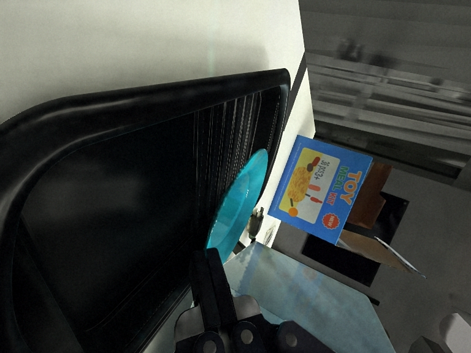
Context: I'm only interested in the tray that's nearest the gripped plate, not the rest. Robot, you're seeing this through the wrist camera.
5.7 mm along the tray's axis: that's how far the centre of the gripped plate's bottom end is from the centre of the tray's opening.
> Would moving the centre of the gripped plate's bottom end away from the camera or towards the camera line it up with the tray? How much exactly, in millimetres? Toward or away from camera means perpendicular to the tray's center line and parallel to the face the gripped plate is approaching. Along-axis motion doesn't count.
Towards, 6.6 mm
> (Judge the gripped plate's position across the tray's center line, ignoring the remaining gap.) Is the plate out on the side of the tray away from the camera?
Yes
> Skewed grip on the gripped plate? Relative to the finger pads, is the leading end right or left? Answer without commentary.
Left
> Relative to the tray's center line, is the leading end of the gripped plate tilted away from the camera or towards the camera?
Towards
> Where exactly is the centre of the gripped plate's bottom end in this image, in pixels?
(229, 208)
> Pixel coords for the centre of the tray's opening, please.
(225, 191)
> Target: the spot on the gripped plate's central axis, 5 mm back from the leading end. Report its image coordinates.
(235, 211)
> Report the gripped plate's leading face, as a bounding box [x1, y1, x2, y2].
[205, 167, 248, 249]
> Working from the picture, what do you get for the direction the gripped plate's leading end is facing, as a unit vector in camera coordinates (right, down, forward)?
[-0.88, -0.38, 0.28]
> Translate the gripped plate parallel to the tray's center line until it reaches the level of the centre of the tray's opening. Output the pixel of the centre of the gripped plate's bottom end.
(222, 205)
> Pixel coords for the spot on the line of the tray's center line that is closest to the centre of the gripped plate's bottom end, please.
(232, 194)
